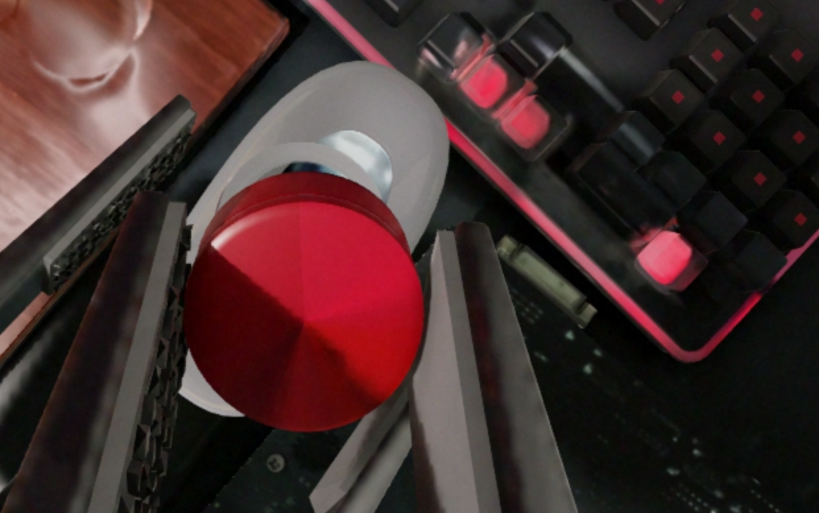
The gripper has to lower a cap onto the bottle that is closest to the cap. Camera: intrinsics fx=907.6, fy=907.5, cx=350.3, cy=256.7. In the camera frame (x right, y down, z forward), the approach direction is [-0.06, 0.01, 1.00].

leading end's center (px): (305, 278)
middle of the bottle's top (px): (302, 227)
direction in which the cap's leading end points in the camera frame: [-0.05, -0.27, 0.96]
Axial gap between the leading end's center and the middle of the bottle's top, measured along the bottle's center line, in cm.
Unclear from nearly end-on: probably 0 to 0.9 cm. A look from the side would settle it.
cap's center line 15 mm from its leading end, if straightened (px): (307, 280)
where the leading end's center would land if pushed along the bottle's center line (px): (304, 277)
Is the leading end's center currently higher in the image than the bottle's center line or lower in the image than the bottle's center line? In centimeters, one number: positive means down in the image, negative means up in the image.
+0.7
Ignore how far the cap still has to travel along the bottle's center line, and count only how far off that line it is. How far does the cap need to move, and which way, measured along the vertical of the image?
7 mm toward the top
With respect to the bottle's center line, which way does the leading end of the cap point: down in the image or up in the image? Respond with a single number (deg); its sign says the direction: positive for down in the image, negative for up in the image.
-16
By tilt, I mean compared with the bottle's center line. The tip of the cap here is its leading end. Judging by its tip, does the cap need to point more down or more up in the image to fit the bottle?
down
